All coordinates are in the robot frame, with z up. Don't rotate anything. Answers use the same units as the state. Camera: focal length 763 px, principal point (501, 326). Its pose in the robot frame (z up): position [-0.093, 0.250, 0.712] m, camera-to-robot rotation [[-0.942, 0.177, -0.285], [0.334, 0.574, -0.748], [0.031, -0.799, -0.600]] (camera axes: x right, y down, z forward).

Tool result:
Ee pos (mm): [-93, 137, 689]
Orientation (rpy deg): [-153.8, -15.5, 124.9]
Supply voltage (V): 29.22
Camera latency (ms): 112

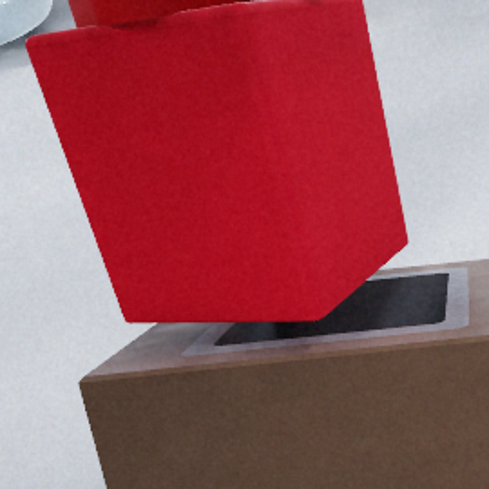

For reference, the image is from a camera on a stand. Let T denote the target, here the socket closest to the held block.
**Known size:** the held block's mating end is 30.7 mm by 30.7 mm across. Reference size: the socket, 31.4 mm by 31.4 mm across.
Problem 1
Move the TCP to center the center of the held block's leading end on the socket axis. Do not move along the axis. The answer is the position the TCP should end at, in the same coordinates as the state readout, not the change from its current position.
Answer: [-102, 137, 689]

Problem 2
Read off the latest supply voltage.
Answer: 29.22 V

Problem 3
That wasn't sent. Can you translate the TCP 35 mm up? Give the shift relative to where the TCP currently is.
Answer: [0, 0, 35]
